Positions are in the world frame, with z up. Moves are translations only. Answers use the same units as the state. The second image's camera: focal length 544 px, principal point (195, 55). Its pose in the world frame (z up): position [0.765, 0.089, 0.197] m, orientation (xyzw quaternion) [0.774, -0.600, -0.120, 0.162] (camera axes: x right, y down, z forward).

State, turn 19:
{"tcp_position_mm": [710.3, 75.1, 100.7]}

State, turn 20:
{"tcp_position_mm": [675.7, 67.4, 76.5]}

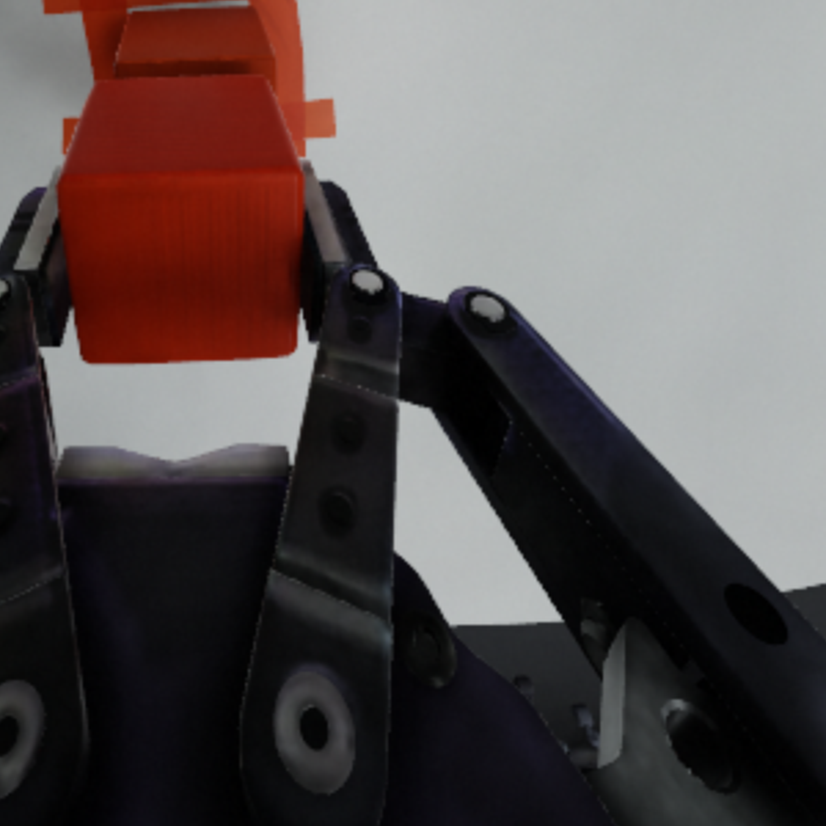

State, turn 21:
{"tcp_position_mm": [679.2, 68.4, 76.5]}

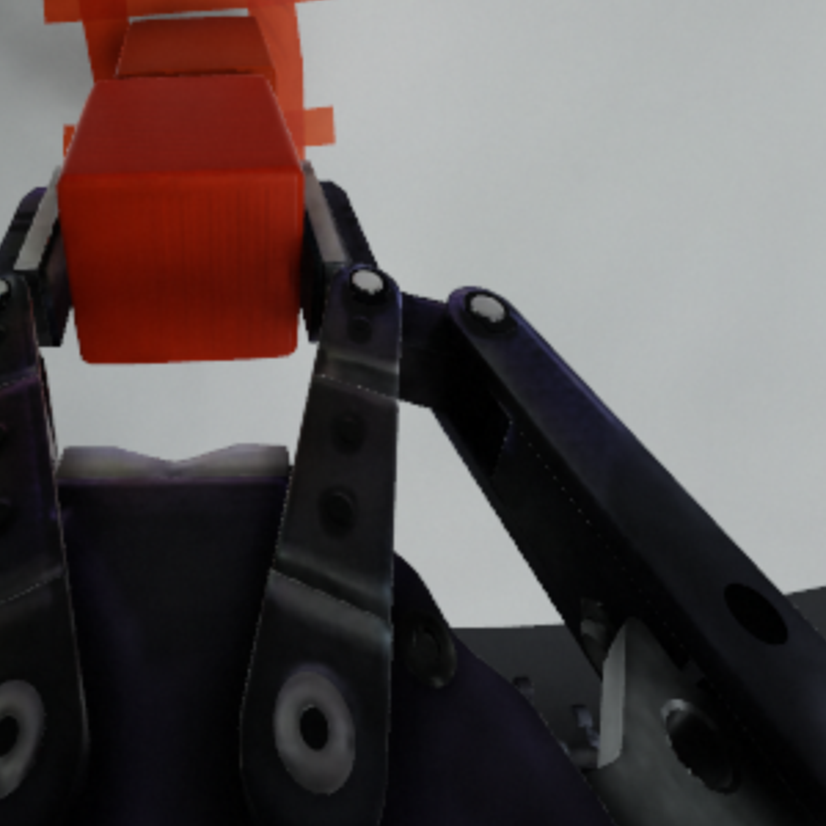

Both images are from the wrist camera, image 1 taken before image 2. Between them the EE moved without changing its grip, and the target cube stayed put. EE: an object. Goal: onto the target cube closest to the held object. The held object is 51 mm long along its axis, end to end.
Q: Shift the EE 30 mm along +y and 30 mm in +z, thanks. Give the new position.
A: [679.2, 98.4, 106.5]
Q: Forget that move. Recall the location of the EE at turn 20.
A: [675.7, 67.4, 76.5]
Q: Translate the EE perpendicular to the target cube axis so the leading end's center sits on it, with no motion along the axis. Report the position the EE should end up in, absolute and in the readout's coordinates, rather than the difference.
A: [677.8, 63.6, 76.5]
